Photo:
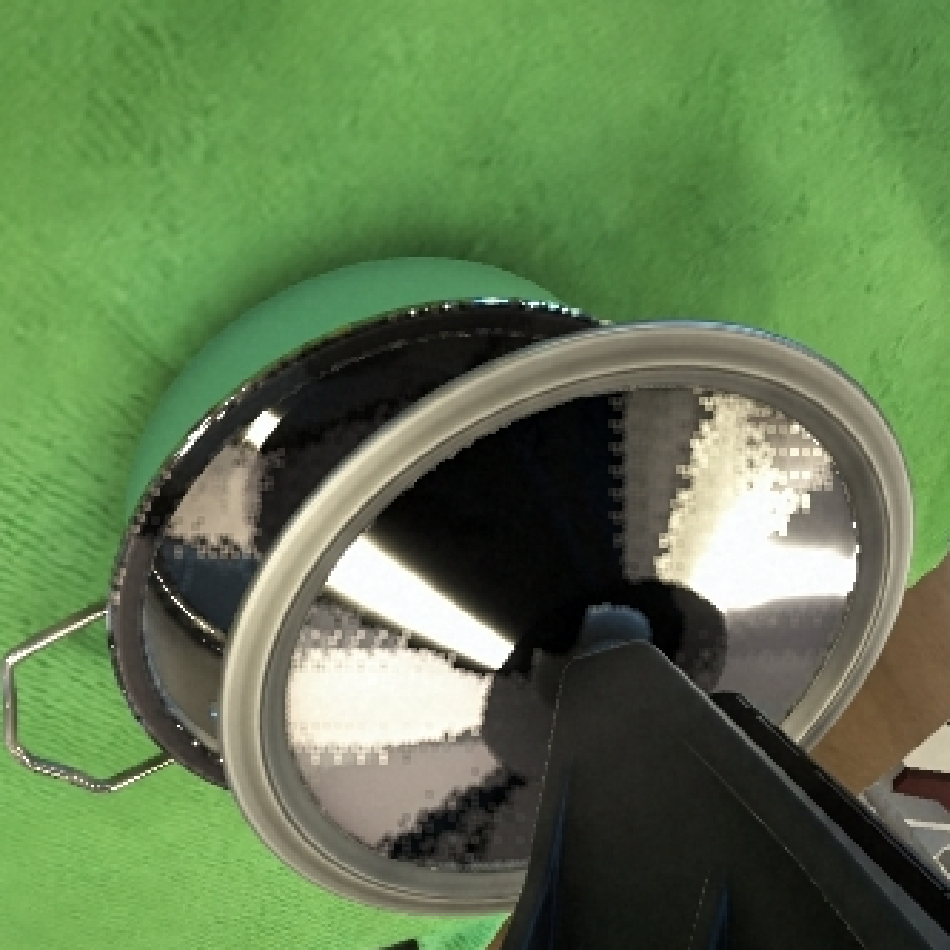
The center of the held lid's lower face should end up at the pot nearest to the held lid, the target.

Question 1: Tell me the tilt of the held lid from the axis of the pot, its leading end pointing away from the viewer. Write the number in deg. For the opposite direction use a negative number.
+5
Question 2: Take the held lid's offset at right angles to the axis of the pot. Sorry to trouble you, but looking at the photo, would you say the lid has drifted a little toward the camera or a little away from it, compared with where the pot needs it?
toward
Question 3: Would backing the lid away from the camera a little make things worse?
No
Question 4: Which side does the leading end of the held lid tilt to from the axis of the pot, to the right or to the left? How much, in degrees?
0 deg
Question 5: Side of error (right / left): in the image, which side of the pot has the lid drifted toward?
Right
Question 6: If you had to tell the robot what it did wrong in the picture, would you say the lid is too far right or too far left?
I'd say it's too far right.
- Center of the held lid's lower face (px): (594, 665)
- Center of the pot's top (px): (436, 599)
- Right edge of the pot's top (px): (717, 443)
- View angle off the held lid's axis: 49 deg
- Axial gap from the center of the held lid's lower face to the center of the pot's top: 30.1 mm
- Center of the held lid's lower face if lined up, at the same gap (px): (511, 744)
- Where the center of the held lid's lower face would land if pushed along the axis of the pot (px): (508, 526)
